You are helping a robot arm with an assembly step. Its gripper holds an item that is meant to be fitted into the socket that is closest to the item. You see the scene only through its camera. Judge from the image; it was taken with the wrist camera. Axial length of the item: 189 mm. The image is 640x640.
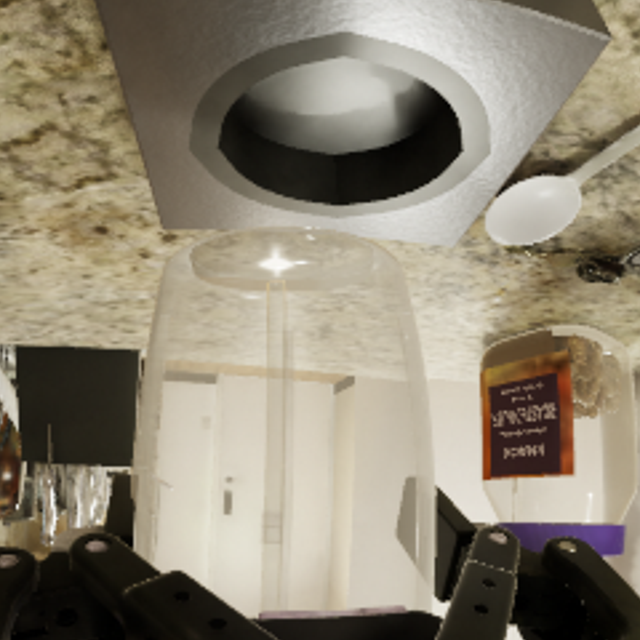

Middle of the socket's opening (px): (342,144)
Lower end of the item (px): (282,257)
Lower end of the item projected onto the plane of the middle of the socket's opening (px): (279,142)
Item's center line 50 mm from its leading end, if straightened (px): (280,432)

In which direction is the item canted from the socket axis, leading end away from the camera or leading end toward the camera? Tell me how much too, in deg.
Toward, 10°

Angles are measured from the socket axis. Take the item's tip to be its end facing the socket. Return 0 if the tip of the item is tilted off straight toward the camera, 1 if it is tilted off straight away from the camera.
0

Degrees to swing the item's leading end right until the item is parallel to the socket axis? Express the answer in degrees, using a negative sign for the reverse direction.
0
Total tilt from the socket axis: 10°
